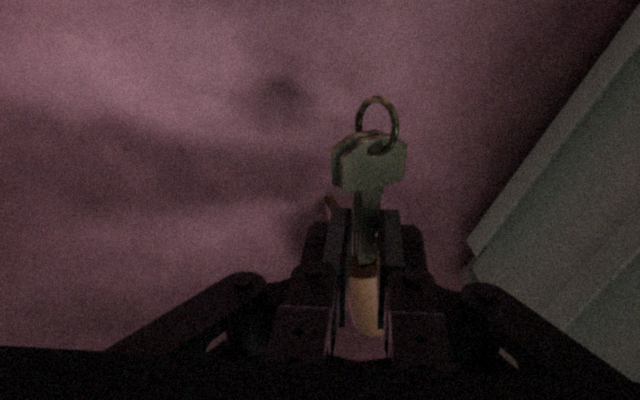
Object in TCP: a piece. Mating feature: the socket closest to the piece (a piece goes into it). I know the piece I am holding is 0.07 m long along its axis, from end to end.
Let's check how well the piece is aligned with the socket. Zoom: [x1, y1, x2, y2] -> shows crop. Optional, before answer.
[310, 180, 430, 300]
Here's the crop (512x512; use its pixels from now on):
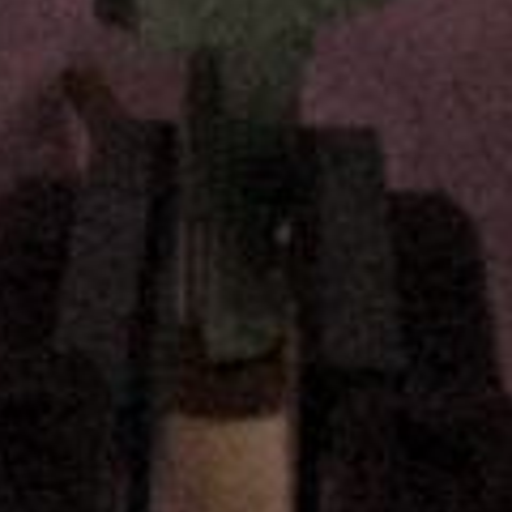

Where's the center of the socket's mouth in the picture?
(237, 336)

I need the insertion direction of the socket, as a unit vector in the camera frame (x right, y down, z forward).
[0.17, 0.73, 0.66]

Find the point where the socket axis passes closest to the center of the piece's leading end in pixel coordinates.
(231, 304)

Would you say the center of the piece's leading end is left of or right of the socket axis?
left

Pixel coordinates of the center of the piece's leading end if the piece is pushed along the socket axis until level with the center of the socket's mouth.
(231, 367)

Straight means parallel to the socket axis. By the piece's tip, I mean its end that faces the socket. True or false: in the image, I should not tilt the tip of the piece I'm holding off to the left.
True

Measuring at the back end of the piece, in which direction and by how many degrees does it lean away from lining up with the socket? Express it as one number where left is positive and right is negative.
-7°

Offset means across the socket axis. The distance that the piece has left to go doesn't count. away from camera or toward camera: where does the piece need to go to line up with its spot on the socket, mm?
away from camera, 3.4 mm

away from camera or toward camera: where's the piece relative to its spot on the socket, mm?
toward camera, 3.4 mm

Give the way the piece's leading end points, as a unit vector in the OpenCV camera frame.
[0.03, 0.66, 0.75]

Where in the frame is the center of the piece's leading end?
(225, 334)

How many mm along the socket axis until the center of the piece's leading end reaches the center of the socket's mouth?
4.2 mm

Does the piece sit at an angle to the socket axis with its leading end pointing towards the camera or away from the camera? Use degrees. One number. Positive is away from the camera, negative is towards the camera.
7

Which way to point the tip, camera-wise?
Toward the camera.
